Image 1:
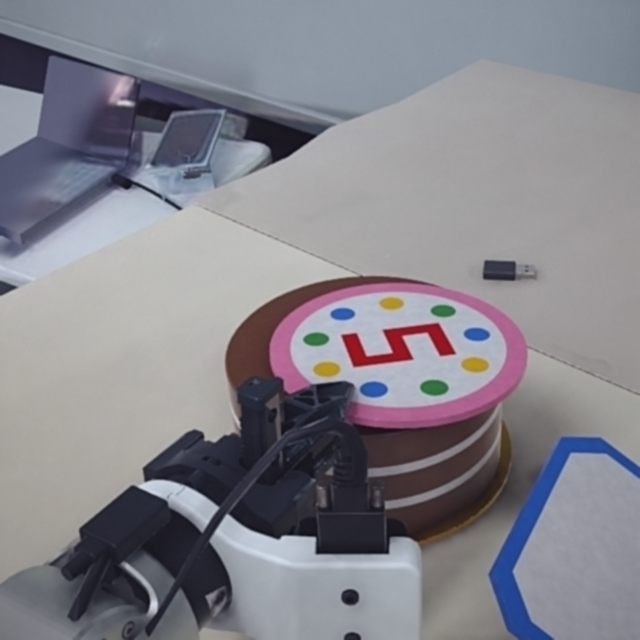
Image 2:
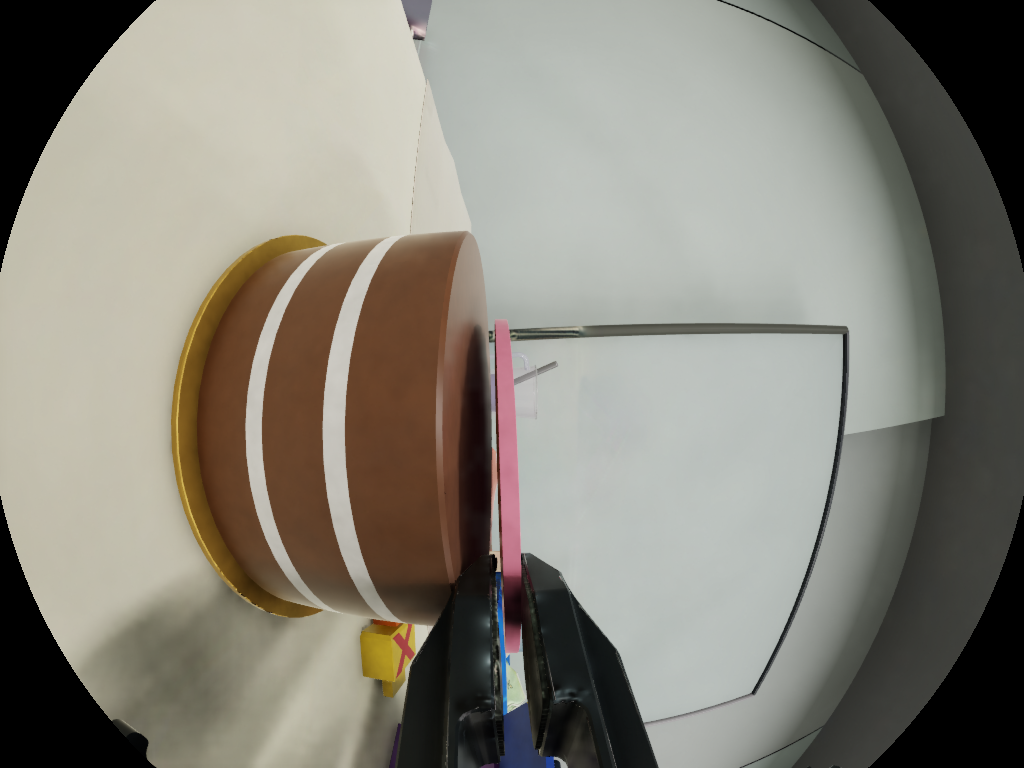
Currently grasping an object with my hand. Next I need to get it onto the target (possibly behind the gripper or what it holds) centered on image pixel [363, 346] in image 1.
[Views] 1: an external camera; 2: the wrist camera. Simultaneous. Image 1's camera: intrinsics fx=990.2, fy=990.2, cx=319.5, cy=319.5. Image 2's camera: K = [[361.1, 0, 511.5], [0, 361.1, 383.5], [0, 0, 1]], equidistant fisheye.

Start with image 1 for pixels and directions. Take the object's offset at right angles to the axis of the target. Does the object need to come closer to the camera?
No.
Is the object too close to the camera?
Yes.
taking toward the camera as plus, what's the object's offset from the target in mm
+14 mm
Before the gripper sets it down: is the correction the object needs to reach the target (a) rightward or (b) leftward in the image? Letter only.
b
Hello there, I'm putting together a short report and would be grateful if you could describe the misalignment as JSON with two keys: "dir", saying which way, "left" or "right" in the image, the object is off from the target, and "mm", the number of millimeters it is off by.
{"dir": "right", "mm": 17}
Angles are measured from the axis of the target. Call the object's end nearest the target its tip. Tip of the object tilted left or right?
Left
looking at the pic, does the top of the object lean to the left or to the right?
right
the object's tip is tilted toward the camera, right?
yes
